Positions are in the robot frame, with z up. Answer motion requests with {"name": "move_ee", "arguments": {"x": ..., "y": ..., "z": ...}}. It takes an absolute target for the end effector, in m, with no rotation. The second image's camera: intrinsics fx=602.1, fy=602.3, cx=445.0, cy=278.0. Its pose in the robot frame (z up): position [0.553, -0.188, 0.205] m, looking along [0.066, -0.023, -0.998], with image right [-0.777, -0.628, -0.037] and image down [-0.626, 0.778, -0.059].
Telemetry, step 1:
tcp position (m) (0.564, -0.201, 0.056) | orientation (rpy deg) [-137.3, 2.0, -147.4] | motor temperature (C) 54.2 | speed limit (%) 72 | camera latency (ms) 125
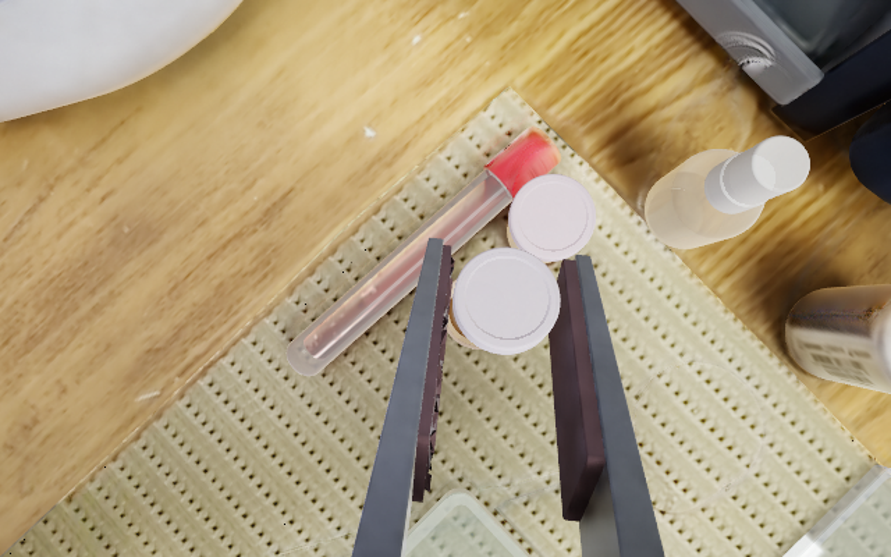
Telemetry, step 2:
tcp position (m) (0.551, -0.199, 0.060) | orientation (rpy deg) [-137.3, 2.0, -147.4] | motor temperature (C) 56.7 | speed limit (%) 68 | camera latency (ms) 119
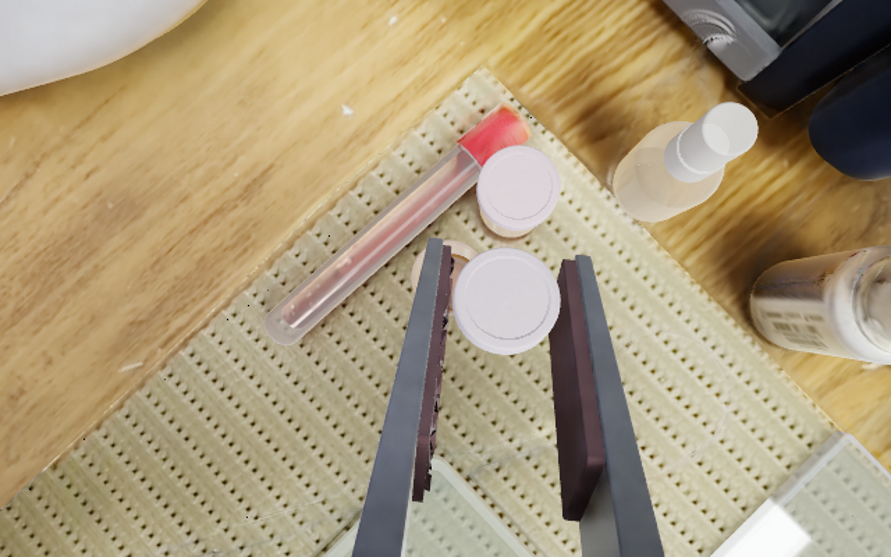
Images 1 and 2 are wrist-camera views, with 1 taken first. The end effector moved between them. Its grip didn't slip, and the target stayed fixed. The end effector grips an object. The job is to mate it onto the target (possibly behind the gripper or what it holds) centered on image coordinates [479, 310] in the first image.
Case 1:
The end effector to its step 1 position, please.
{"name": "move_ee", "arguments": {"x": 0.564, "y": -0.201, "z": 0.056}}

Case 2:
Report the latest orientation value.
[-137.3, 2.0, -147.4]

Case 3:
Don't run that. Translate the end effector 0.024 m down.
{"name": "move_ee", "arguments": {"x": 0.551, "y": -0.199, "z": 0.036}}
